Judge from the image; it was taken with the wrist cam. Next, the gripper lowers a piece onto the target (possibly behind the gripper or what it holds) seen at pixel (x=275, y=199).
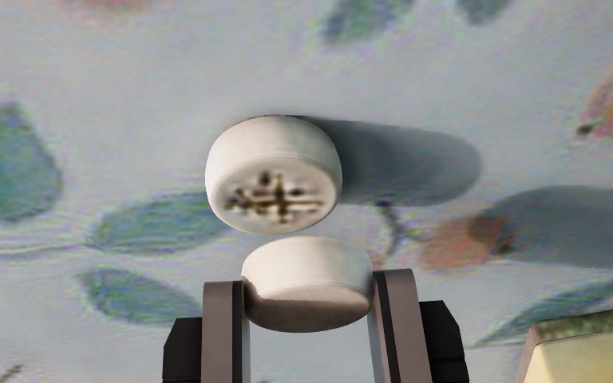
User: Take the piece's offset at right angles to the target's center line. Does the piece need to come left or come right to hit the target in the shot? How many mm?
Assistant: Left, 4.6 mm

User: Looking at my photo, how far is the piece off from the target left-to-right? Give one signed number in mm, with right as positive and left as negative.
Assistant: +4.6 mm

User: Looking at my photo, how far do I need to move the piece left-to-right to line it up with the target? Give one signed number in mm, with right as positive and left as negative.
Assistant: -4.6 mm

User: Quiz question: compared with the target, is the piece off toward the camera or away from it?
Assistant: Away from it

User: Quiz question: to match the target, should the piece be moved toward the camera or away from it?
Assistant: Toward it

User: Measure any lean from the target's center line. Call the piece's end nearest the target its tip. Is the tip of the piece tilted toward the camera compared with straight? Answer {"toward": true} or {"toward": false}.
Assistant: {"toward": true}

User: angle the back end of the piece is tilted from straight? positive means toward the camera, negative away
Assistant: -7°
